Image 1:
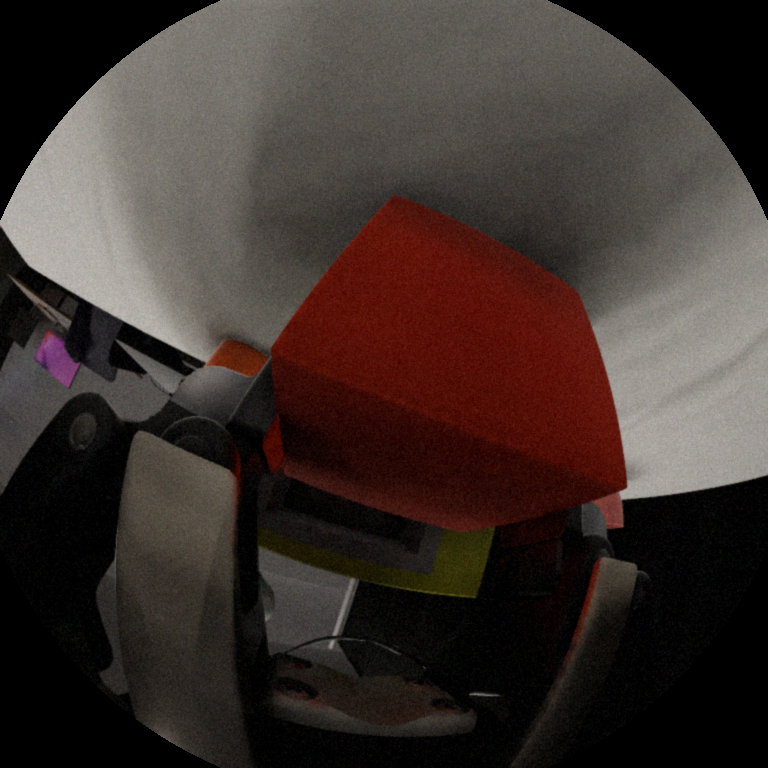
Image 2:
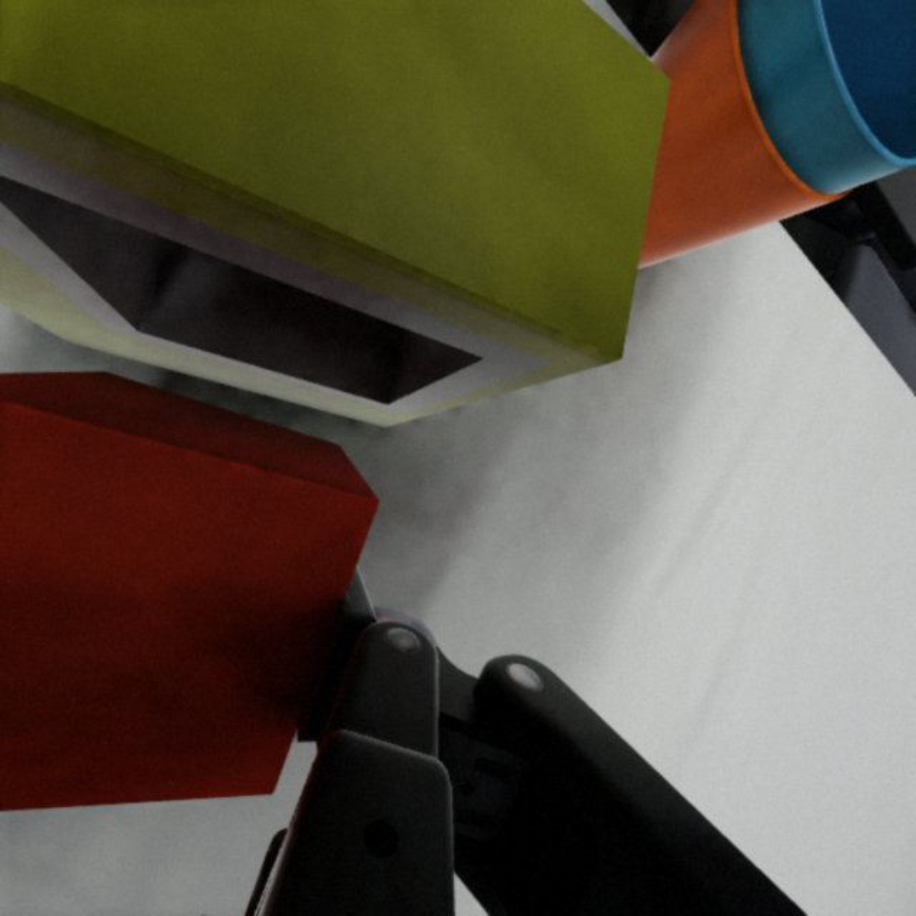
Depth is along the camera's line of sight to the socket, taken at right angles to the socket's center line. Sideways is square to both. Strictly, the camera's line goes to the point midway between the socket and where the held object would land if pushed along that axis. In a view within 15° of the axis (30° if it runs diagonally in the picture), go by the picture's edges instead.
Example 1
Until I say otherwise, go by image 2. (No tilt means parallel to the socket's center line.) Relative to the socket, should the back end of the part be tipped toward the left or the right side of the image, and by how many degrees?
Toward the right side, 3 degrees
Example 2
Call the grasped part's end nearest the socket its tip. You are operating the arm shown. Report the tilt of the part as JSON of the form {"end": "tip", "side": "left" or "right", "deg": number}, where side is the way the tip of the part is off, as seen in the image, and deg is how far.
{"end": "tip", "side": "right", "deg": 3}
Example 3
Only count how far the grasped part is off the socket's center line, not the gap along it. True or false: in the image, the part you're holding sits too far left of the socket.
True
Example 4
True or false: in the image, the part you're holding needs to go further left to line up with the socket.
False
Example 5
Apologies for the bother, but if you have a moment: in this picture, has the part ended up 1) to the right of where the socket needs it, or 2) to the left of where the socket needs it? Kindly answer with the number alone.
2
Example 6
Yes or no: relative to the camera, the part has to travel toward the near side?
Yes
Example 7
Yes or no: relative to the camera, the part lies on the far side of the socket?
Yes
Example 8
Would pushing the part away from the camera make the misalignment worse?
Yes
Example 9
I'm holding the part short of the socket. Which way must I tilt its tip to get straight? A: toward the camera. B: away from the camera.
B
